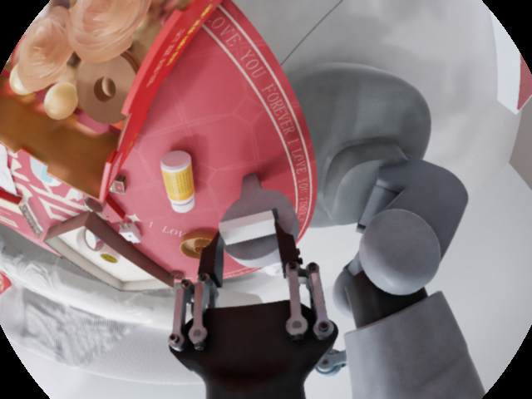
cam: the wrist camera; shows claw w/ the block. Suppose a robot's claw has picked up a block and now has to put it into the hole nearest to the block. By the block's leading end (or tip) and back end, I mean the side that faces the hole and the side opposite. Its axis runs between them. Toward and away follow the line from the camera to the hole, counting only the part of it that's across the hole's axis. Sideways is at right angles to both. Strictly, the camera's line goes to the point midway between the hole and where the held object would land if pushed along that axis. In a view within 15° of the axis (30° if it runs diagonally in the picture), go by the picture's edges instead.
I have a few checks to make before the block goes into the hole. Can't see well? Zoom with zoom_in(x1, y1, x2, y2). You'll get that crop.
zoom_in(200, 190, 300, 290)
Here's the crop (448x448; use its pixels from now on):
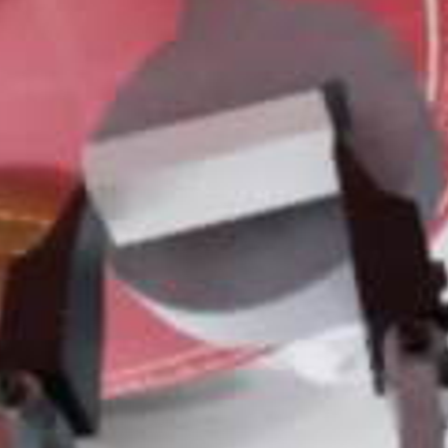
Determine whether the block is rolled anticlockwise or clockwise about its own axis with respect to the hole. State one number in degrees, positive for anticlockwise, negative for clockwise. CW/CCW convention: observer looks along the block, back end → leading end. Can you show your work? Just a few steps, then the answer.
Across its leading end, its midline runs from (113, 226) to (336, 172)
Matched to the hole, that would run from (113, 217) to (338, 180)
So it's rolled about 5° anticlockwise
=> 5
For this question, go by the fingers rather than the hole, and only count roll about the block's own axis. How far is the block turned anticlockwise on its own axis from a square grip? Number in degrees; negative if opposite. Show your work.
Across its leading end, its midline runs from (113, 226) to (336, 172)
Square in the fingers, that would run from (113, 216) to (338, 181)
So it's rolled about 6° anticlockwise
=> 6
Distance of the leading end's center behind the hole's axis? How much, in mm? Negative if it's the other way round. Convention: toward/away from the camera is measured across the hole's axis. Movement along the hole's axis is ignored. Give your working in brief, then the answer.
Leading end at (224, 200), hole at (240, 138)
Gap along the axis ≈ 6.5 mm
Pushed straight in, it lands at (236, 214)
Its miss has a component of 56.8 px toward the viewer
Scale that way ≈ 3.41 px/mm
Offset = 56.8 / 3.41 = 16.7 mm
=> -16.7
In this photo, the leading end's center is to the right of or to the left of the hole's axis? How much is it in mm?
11.5 mm left
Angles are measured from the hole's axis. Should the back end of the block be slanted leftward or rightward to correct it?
It should be slanted leftward.
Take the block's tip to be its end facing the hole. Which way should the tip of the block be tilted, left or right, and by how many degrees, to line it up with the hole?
Right, 14 degrees
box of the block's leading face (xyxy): [111, 153, 342, 247]
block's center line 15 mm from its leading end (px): (211, 158)
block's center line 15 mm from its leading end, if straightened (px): (194, 165)
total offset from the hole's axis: 20.2 mm
